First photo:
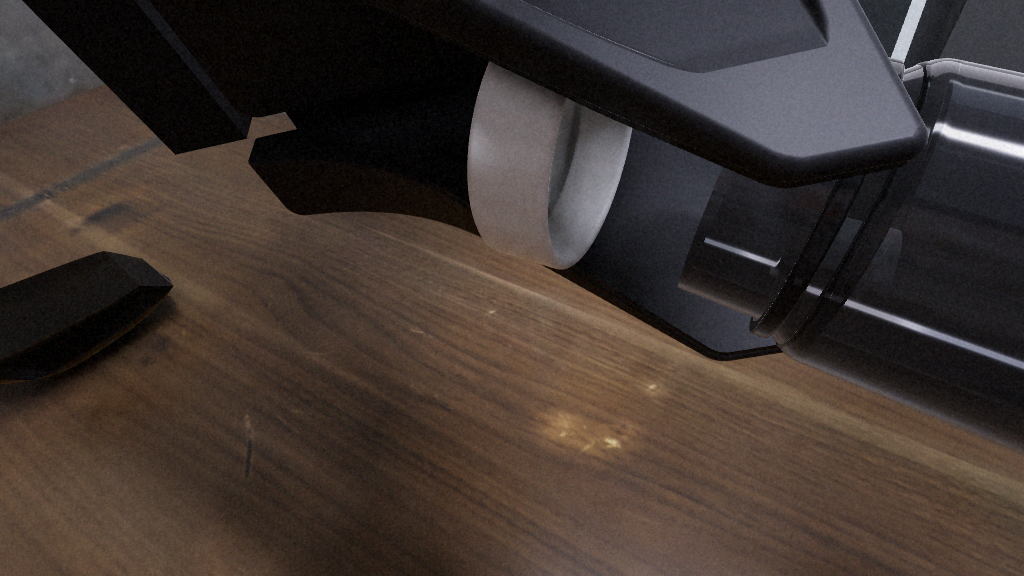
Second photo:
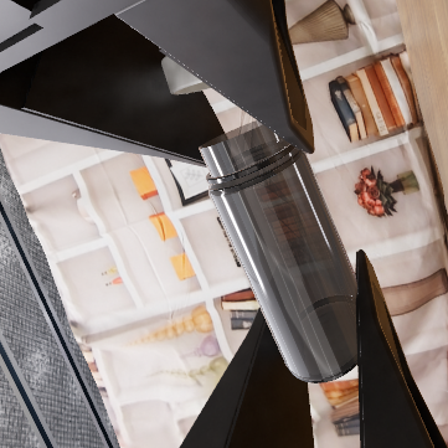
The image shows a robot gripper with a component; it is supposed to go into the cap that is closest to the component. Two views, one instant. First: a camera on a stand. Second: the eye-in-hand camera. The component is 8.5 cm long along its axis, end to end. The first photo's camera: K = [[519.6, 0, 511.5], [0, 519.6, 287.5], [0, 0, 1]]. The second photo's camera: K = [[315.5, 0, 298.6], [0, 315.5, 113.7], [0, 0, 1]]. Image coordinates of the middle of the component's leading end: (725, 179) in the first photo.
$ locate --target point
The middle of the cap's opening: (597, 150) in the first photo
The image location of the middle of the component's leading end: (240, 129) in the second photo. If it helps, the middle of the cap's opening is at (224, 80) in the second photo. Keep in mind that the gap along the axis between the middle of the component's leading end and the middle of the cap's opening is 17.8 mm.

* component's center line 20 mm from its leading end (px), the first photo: (898, 233)
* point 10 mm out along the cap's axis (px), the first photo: (667, 165)
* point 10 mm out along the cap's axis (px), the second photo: (233, 108)
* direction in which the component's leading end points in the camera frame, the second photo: [-0.37, -0.92, -0.11]
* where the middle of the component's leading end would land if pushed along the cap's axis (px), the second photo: (225, 80)
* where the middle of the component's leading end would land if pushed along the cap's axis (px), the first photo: (595, 152)

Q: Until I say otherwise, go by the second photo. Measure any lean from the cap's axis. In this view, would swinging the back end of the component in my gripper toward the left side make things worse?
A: No

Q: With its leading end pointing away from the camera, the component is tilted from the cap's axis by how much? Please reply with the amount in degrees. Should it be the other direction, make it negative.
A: -0.7

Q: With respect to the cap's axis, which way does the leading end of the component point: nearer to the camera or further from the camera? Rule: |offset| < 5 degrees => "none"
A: none

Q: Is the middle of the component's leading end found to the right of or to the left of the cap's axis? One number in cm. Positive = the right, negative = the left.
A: 0.0

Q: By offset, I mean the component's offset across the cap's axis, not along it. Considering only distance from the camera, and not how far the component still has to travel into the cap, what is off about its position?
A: It is too far from the camera

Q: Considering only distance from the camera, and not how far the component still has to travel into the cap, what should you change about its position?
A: Move it closer to the camera
